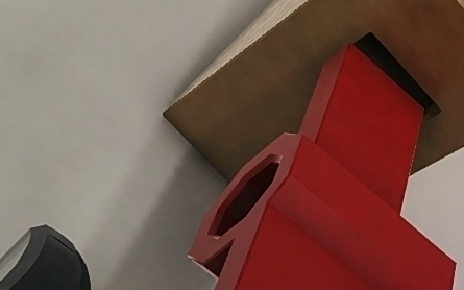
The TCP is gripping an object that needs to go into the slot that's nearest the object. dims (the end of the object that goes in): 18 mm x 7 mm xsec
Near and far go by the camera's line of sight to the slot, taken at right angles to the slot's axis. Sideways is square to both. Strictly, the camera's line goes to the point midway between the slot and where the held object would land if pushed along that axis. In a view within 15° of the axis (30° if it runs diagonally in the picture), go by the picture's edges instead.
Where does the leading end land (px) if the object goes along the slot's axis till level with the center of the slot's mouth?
(383, 75)
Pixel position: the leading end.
(374, 86)
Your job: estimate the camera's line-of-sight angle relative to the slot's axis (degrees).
45
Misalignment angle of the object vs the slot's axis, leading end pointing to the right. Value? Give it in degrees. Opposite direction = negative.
-12
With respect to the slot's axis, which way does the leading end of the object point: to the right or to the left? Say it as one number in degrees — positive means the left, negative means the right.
12
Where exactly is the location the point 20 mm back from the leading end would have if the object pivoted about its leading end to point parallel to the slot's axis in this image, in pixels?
(319, 156)
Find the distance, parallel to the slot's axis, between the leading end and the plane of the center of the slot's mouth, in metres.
0.0035 m
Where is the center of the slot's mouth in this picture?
(393, 80)
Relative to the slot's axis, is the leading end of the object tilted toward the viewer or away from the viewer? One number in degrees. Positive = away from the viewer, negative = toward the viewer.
14
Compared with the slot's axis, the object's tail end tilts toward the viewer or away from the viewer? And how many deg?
14° toward
